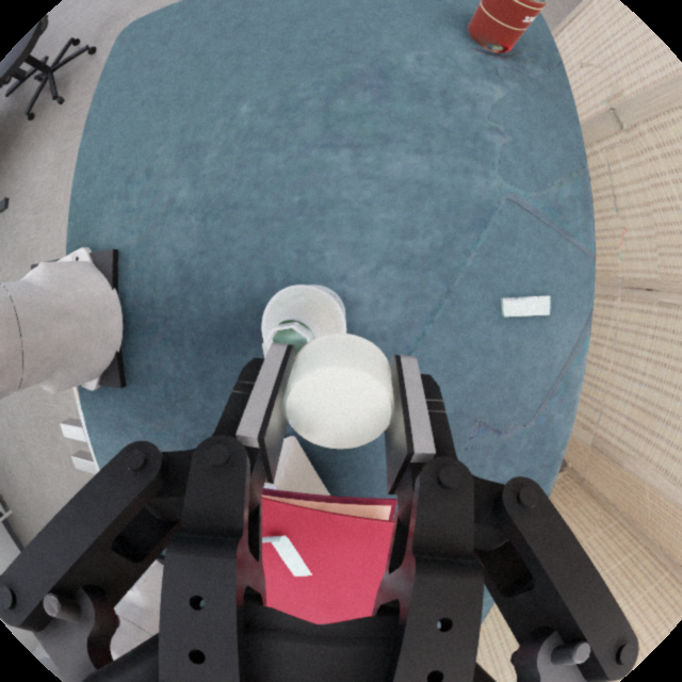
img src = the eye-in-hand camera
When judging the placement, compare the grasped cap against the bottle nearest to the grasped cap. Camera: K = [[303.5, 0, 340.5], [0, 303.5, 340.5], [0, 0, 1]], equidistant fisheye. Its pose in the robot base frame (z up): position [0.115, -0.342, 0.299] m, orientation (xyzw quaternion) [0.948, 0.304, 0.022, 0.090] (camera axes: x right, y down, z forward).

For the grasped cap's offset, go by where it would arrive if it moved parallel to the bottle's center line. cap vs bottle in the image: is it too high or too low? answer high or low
high

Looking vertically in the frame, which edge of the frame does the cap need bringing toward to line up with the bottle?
The bottom edge

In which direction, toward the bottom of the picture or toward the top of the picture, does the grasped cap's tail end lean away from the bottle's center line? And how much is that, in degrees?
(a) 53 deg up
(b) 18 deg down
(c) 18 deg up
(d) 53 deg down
b

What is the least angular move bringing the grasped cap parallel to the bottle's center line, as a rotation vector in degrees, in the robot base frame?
[-16, -9, 0]

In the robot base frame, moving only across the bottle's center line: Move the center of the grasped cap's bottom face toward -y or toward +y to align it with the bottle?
-y

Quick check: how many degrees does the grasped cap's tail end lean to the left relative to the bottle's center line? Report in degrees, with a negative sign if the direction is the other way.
2

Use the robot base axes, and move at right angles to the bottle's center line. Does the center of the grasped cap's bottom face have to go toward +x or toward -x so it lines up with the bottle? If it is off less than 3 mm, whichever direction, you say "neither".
-x

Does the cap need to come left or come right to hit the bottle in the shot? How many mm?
Left, 27 mm

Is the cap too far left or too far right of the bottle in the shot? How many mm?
Right, 27 mm

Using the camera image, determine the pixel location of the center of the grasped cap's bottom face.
x=340, y=377

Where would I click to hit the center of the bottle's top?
x=287, y=350

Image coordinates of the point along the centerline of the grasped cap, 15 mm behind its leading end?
x=338, y=409

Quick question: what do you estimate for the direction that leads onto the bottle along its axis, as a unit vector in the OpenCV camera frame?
[0.01, -0.18, 0.98]

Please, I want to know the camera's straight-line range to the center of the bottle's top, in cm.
15.1 cm

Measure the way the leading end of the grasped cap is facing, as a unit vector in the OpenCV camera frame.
[0.04, -0.48, 0.88]

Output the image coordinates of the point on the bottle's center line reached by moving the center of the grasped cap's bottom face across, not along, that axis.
x=257, y=386

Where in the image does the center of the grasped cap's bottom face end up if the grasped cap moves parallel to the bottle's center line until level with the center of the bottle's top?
x=342, y=344

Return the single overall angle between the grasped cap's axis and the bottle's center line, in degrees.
18 deg
